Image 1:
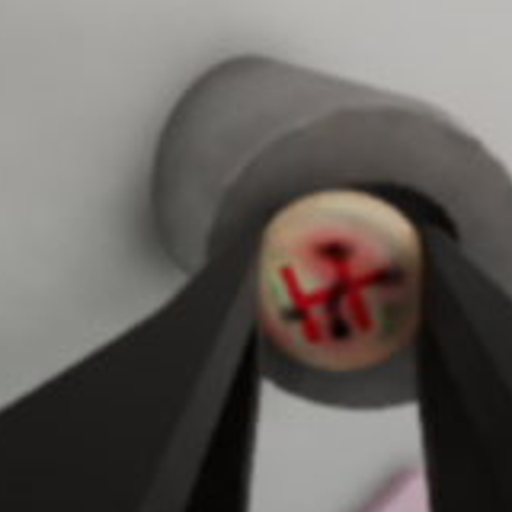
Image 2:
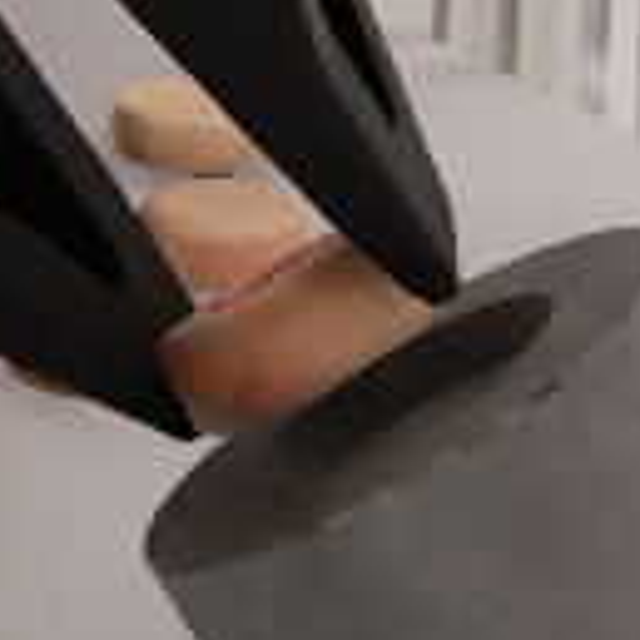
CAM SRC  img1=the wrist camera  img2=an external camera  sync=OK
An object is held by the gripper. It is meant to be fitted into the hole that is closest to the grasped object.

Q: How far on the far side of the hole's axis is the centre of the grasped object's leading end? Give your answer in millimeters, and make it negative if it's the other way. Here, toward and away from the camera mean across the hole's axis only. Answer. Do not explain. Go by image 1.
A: -3
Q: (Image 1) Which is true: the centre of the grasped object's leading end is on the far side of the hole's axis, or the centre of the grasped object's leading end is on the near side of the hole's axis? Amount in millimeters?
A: Near side, 3 mm
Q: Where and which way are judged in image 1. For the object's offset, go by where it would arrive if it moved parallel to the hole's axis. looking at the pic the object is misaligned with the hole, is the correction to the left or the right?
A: to the right
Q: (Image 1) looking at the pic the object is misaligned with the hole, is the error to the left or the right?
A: to the left
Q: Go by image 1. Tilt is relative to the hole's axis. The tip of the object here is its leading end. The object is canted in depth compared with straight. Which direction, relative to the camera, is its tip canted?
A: Away from the camera
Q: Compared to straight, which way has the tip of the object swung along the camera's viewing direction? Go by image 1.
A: Away from the camera
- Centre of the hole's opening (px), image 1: [371, 271]
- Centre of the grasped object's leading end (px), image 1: [339, 270]
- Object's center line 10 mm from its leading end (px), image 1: [340, 291]
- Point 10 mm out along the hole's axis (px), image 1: [376, 297]
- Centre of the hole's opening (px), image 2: [404, 387]
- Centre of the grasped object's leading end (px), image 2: [334, 368]
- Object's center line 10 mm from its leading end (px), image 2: [277, 274]
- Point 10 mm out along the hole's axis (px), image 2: [347, 293]
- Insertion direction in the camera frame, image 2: [0.49, 0.84, 0.22]
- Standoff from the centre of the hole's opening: 4 mm
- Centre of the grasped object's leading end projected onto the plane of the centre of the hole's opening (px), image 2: [356, 405]
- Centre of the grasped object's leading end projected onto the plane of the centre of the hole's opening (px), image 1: [338, 261]
